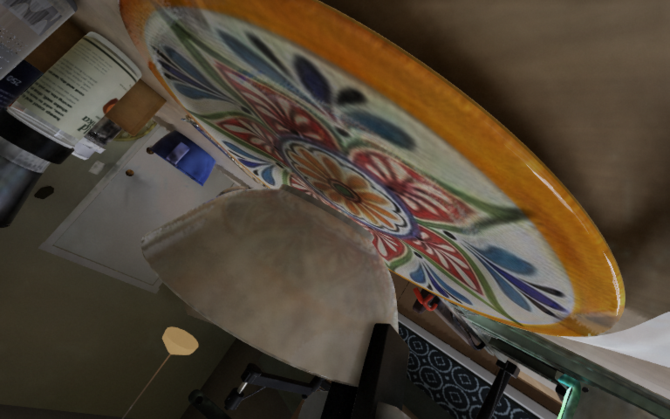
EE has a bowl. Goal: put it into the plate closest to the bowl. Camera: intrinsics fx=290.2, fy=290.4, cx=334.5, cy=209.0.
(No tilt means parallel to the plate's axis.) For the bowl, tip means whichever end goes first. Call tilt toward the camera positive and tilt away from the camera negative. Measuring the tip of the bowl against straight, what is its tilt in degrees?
+4°
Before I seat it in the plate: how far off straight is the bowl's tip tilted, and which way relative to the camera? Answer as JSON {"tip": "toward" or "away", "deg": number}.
{"tip": "toward", "deg": 4}
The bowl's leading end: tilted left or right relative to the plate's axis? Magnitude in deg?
Left, 5°
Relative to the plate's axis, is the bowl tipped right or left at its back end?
Right
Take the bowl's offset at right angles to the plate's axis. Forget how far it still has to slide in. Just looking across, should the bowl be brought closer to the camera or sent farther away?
farther away
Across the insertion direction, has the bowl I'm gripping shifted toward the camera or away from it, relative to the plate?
It has shifted toward the camera.
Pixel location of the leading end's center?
[327, 212]
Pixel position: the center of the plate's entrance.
[334, 204]
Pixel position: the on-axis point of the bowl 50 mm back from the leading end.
[282, 290]
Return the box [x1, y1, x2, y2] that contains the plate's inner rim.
[166, 34, 537, 310]
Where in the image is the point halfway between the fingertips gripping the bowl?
[380, 335]
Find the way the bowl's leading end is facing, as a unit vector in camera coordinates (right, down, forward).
[0.50, -0.86, 0.12]
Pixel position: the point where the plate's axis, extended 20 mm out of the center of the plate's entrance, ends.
[316, 230]
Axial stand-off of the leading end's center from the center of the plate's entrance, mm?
9.3 mm
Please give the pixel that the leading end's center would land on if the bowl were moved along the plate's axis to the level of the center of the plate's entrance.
[336, 198]
